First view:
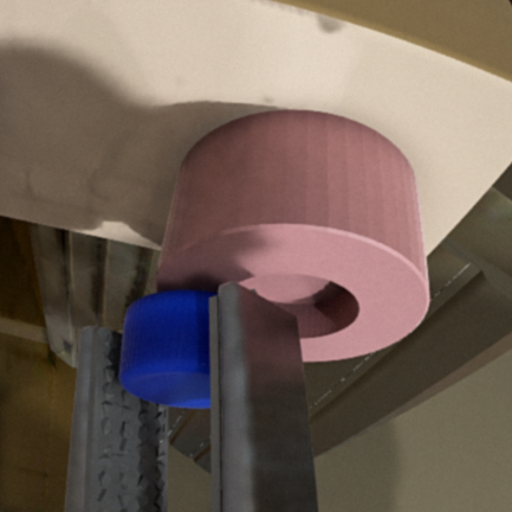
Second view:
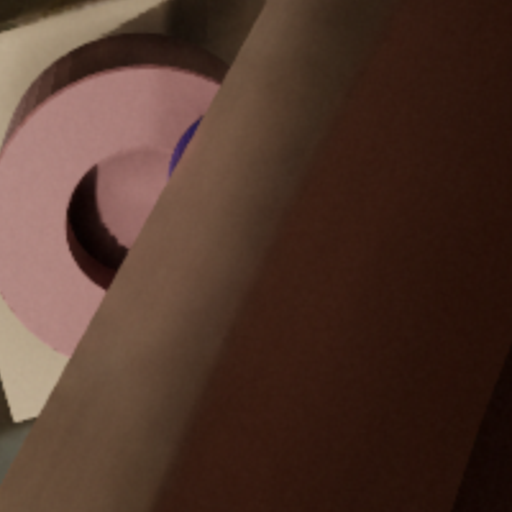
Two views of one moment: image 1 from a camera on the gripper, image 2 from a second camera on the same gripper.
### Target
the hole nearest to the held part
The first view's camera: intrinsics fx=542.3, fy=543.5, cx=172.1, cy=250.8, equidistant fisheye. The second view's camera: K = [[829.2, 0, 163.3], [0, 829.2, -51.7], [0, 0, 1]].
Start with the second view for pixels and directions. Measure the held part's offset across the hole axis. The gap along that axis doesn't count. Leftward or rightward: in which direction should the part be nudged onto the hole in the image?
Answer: Leftward
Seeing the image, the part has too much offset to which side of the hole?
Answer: The right
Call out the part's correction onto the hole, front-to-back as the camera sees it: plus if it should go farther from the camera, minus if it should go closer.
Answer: +5.0 mm
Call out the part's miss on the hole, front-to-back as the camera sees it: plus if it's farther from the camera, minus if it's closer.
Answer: -5.0 mm
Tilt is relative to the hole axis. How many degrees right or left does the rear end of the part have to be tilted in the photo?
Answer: 6° right.
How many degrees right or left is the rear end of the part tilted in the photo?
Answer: 6° left.
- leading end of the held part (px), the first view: [192, 321]
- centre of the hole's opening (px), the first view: [290, 309]
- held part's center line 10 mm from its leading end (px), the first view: [190, 361]
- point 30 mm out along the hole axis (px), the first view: [280, 435]
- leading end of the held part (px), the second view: [248, 179]
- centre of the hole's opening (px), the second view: [145, 223]
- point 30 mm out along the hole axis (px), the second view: [155, 301]
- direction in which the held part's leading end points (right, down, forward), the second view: [0.02, -0.12, 0.99]
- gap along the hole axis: 5.5 mm
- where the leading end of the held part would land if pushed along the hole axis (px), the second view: [243, 169]
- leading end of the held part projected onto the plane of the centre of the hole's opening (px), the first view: [196, 300]
